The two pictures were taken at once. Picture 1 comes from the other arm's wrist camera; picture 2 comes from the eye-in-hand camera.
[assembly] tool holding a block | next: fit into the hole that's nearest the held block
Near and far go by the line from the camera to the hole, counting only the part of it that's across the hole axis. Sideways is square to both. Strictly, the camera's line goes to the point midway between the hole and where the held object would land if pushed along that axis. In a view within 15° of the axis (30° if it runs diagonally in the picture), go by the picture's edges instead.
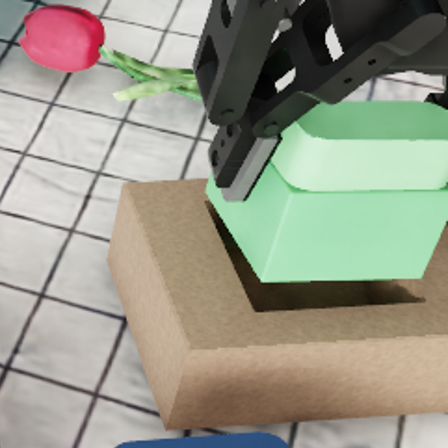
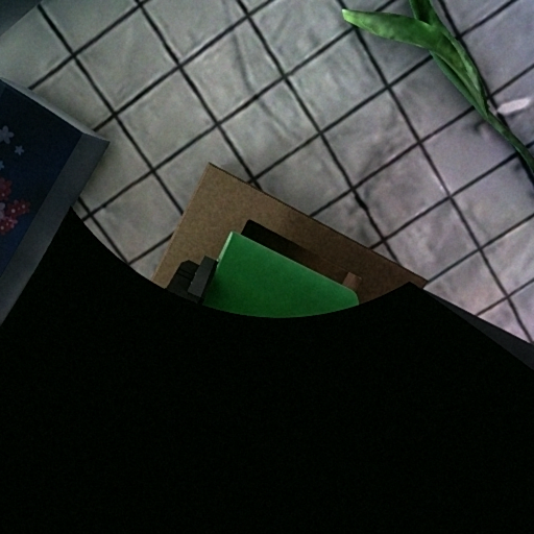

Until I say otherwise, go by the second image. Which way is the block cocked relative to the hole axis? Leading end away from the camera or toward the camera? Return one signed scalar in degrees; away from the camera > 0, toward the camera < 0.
+4
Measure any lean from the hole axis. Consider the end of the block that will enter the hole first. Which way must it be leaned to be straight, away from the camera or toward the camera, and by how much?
Toward the camera, 4°
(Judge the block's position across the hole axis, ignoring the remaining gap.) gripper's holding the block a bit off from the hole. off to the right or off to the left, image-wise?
to the left
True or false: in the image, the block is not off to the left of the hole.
False
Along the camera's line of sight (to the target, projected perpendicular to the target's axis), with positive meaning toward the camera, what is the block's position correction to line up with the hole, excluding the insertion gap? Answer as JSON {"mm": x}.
{"mm": 1}
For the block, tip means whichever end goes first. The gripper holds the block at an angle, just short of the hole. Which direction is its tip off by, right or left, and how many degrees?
Left, 6 degrees
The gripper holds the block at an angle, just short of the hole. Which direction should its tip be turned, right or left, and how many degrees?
Right, 6 degrees
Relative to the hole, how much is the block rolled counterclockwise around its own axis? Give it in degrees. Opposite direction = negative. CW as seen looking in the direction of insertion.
+1
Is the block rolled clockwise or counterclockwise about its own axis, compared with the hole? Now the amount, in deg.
Counterclockwise, 1 degree
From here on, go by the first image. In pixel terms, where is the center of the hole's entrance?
[310, 249]
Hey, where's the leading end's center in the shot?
[308, 233]
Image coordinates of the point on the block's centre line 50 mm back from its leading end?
[350, 116]
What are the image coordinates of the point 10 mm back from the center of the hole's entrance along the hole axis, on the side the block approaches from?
[317, 229]
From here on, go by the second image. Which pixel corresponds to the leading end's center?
[260, 314]
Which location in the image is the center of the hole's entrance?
[275, 304]
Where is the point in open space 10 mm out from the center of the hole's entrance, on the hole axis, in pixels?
[276, 310]
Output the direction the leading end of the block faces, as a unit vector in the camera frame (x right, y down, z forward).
[-0.12, -0.11, 0.99]
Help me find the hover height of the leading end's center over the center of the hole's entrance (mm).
13 mm
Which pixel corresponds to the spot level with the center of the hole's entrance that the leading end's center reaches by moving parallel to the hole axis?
[260, 307]
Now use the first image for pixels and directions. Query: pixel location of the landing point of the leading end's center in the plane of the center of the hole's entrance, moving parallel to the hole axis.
[299, 258]
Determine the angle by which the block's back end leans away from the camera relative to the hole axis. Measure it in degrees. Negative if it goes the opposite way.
+7
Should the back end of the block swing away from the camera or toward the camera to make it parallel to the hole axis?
Toward
